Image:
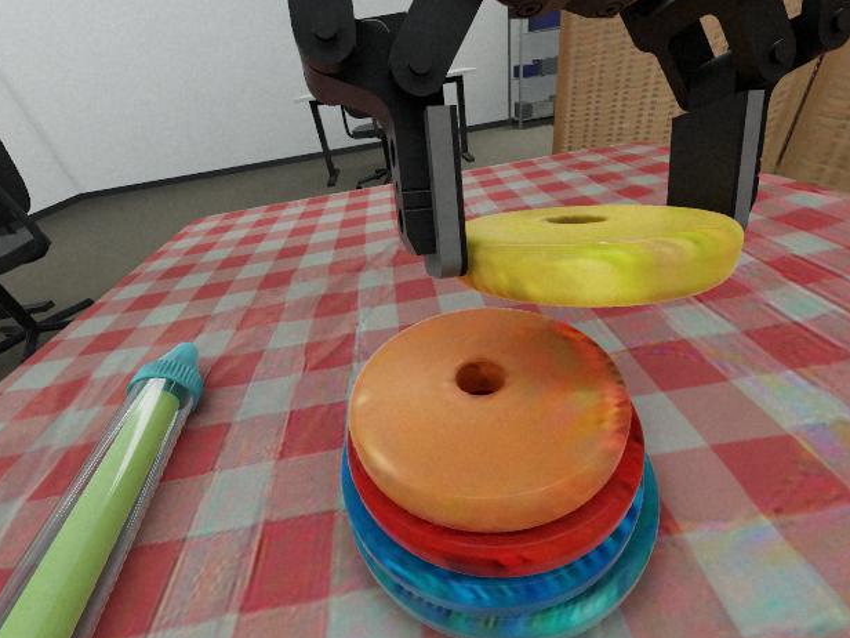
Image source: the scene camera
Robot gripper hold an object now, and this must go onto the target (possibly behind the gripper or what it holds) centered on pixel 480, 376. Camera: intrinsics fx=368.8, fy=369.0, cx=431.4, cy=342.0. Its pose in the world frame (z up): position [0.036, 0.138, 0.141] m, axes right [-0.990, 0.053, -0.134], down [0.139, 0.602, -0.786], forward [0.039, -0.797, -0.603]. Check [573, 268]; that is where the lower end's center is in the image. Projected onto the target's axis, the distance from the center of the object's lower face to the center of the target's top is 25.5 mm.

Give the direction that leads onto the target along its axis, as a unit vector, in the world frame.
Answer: [0.00, 0.00, -1.00]
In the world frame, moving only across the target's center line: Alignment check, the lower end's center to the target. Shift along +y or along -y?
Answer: +y
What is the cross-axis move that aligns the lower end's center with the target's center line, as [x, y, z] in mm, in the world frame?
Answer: [32.5, 15.2, 0.0]
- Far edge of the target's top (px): [491, 305]
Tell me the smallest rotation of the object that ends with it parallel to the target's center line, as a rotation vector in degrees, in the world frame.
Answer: [-12, 4, 0]
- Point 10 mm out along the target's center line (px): [478, 352]
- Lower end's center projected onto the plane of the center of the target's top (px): [566, 334]
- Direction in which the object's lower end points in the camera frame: [0.08, 0.90, 0.42]
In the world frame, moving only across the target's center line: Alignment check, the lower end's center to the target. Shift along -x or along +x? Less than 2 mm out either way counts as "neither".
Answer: +x
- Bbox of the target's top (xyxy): [350, 305, 626, 498]
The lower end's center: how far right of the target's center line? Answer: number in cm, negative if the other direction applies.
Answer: +2.74
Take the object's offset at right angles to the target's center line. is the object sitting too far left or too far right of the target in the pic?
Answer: too far right
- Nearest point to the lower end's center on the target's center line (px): [475, 309]
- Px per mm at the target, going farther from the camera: 2.2
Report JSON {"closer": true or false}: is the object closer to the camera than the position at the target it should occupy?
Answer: {"closer": false}
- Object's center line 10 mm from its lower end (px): [576, 234]
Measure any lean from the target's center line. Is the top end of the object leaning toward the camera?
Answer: No
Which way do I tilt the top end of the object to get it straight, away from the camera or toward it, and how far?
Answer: Toward the camera, 13 degrees
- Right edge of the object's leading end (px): [714, 265]
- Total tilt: 13 deg
